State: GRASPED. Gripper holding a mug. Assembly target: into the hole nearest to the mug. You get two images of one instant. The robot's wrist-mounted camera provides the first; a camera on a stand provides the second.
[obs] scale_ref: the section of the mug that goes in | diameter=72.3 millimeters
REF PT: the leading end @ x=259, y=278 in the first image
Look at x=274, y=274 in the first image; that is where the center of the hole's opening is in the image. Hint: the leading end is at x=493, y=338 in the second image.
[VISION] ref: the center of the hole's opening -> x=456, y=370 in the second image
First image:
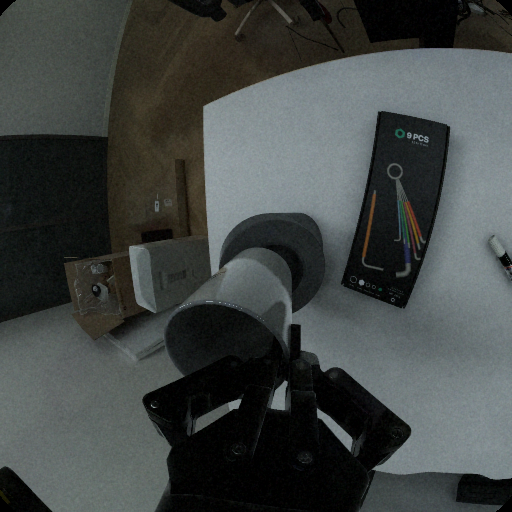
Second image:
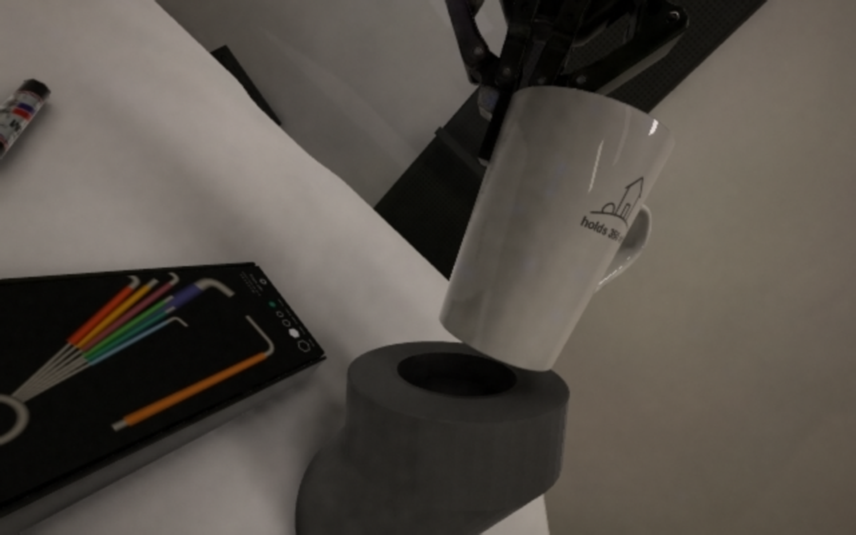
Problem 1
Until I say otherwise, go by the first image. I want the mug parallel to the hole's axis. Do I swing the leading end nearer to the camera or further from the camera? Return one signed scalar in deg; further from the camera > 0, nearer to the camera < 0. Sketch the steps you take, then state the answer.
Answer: Leading end at x=259, y=278
50 mm back along its center line: x=248, y=300
If it were straight, that would be at x=266, y=302
The difference has a component of 6.3 px nearer to the camera
At about 0.95 px/mm, that's 6.3 / 0.95 = 6.6 mm
Its rear end leans asin(6.6 / 50) = 8° that way, so its leading end points further from the camera
Answer: -8
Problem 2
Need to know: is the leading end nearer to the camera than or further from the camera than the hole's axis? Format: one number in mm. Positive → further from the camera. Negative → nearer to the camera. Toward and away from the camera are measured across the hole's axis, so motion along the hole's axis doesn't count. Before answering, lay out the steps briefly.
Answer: The first image: leading end at x=259, y=278, hole at x=274, y=274
The second image: leading end at x=493, y=338, hole at x=456, y=370
Let g be the gap along the axis, d the offset away from the first image's camera, and s the offset to the right in the first image
s ≈ -17.4 mm
In the first image it looks -2.1 mm out along the axis: 0.45 g + 0.89 d + 0.06 s = -2.1
In the second image it looks 20.2 mm out along the axis: 0.94 g + 0.33 d - 0.08 s = 20.2
Solving: g = 24.8 mm, d = -13.7 mm
Answer: -13.7
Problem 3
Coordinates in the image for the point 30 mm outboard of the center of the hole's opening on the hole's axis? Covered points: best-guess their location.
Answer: x=279, y=285
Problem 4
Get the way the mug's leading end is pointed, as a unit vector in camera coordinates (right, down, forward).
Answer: [0.19, -0.32, 0.93]
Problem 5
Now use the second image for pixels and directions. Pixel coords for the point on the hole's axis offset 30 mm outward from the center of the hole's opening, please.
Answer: x=459, y=322
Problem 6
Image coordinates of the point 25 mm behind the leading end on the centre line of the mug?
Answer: x=510, y=299
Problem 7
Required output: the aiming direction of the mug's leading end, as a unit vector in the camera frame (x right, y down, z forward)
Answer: [-0.36, 0.92, 0.16]
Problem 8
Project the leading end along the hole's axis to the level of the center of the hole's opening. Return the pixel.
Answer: x=490, y=379
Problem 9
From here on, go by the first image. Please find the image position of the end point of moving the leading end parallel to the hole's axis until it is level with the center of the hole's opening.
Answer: x=256, y=269
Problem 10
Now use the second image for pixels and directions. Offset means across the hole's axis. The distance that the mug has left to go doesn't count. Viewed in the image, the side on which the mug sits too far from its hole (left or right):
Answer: Right
